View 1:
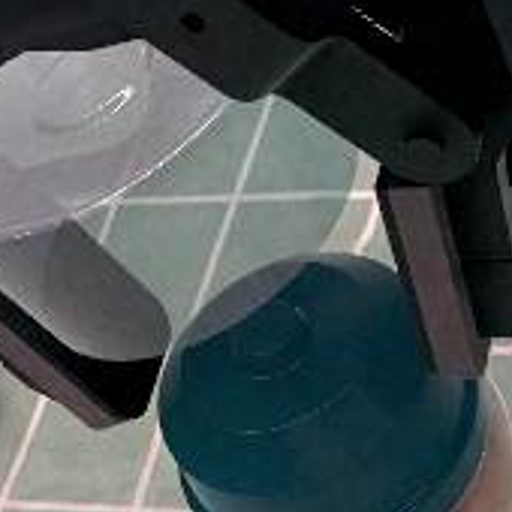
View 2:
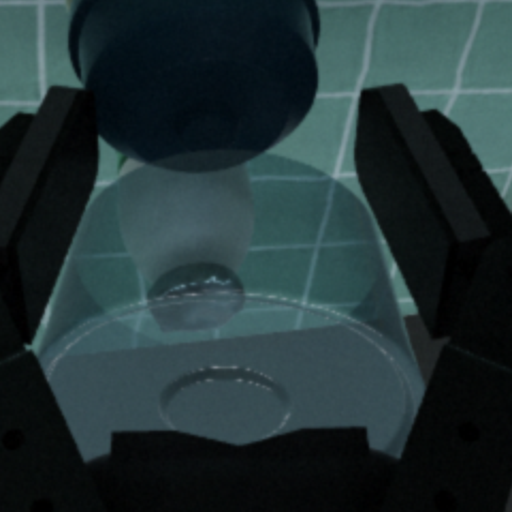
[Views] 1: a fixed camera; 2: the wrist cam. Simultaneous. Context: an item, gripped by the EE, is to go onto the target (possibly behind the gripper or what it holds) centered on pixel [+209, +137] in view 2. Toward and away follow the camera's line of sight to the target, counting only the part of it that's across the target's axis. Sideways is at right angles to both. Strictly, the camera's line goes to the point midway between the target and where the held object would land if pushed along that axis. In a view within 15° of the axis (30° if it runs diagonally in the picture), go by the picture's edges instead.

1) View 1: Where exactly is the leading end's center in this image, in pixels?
[194, 215]
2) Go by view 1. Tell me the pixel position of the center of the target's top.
[264, 327]
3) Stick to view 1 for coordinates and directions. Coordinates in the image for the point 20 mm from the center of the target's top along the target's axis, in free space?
[208, 239]
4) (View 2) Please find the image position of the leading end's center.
[227, 258]
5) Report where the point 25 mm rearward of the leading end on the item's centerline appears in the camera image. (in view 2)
[225, 409]
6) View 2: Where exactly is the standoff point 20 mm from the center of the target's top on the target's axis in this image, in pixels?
[224, 234]
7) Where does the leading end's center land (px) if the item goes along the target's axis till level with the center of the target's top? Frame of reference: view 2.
[209, 136]
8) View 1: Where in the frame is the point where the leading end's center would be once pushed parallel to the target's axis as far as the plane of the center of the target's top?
[264, 325]
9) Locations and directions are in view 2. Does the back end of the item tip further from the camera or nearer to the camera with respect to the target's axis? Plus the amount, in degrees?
nearer, 5 degrees
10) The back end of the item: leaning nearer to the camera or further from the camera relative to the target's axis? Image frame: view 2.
nearer
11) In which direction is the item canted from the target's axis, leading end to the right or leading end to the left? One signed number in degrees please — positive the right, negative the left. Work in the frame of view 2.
8
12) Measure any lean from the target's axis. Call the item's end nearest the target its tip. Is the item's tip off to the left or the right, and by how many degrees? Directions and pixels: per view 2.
The right, 8°
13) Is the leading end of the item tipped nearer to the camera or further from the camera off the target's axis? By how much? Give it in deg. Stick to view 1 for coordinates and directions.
nearer, 8 degrees
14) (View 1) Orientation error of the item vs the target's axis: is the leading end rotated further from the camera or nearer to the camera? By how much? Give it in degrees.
nearer, 8 degrees
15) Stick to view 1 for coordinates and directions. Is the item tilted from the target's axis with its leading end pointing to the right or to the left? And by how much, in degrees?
right, 4 degrees
